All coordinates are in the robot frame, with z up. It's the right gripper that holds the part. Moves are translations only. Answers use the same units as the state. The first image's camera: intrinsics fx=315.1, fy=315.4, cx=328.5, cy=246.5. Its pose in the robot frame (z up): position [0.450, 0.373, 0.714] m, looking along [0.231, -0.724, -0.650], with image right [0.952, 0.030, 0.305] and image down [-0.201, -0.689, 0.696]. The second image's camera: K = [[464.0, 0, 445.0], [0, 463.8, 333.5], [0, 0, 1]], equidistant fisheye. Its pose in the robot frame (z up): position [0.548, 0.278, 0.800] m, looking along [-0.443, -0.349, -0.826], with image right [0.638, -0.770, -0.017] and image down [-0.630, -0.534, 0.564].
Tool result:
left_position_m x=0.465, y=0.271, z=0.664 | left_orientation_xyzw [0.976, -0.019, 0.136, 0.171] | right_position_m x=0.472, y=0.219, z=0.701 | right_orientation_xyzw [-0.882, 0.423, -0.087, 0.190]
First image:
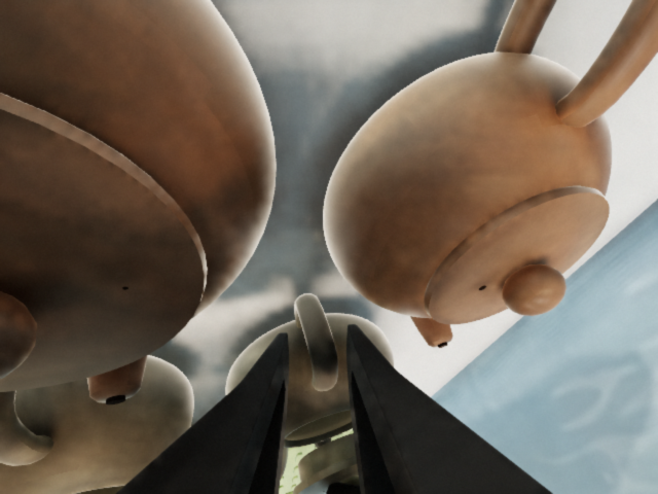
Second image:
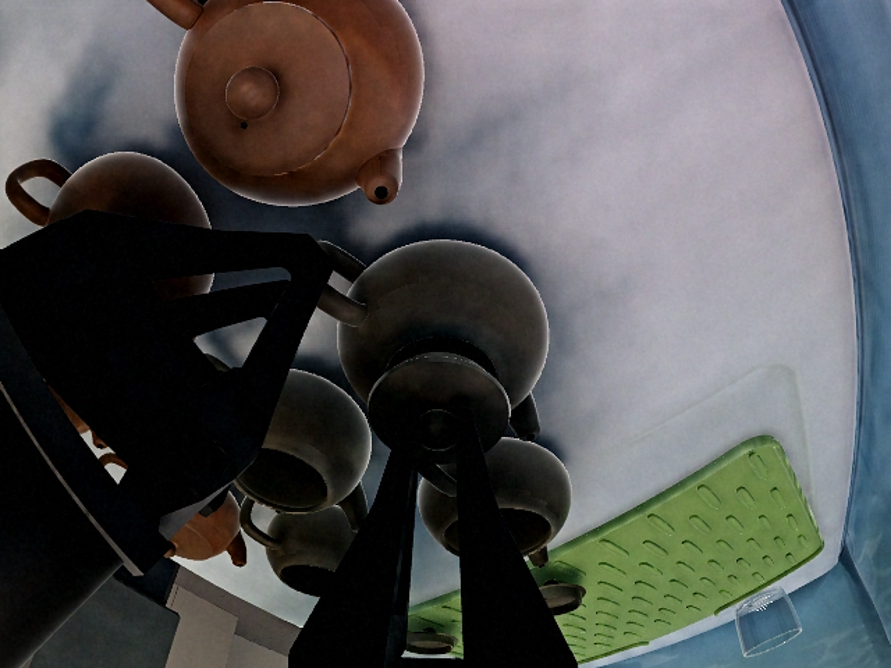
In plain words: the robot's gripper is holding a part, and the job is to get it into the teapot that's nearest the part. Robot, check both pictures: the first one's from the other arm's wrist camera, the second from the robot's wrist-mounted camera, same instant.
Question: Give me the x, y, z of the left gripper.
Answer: x=0.465, y=0.271, z=0.664

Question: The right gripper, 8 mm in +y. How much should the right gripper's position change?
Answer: x=0.000, y=0.008, z=0.000
